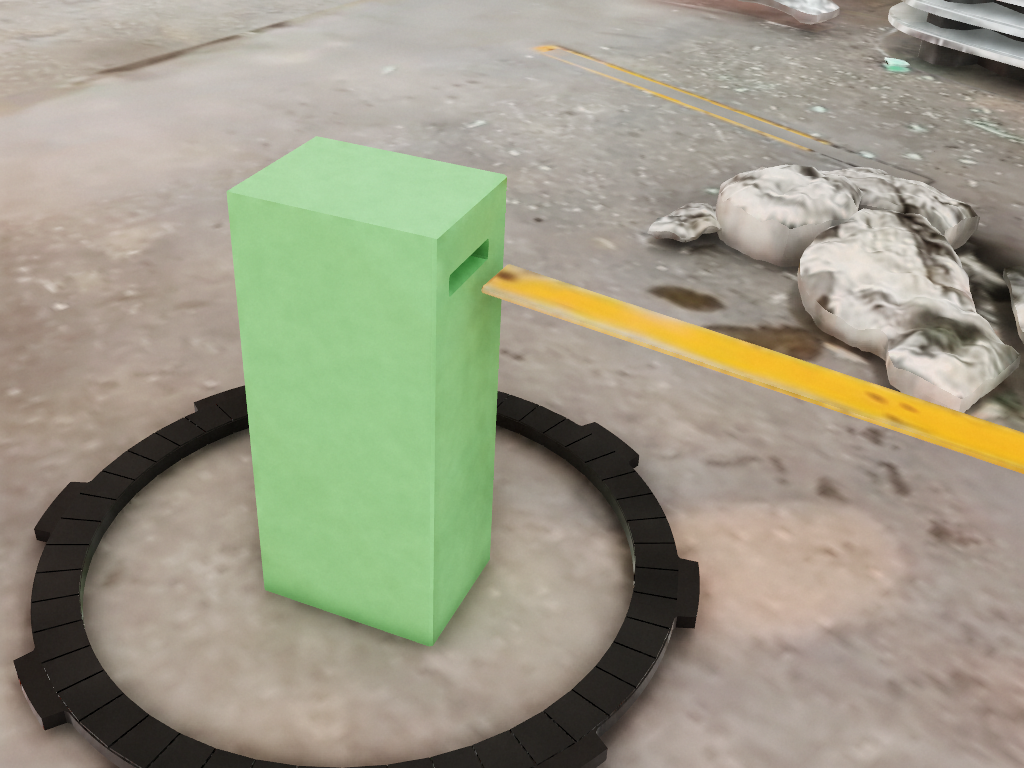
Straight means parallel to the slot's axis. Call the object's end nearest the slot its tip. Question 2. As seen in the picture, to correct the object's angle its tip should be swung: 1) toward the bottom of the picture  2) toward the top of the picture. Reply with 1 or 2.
1
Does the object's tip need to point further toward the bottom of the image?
Yes
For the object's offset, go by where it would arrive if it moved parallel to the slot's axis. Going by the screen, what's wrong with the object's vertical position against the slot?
It's low
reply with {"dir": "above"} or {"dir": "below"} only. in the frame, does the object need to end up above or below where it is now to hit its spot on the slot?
{"dir": "above"}
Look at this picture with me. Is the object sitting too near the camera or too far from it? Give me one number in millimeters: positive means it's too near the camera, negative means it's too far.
-3.5 mm
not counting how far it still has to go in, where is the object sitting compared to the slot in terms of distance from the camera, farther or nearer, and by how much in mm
farther, 3.5 mm
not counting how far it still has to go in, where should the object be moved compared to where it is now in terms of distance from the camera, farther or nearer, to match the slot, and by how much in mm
nearer, 3.5 mm
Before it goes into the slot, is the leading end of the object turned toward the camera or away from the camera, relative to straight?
toward
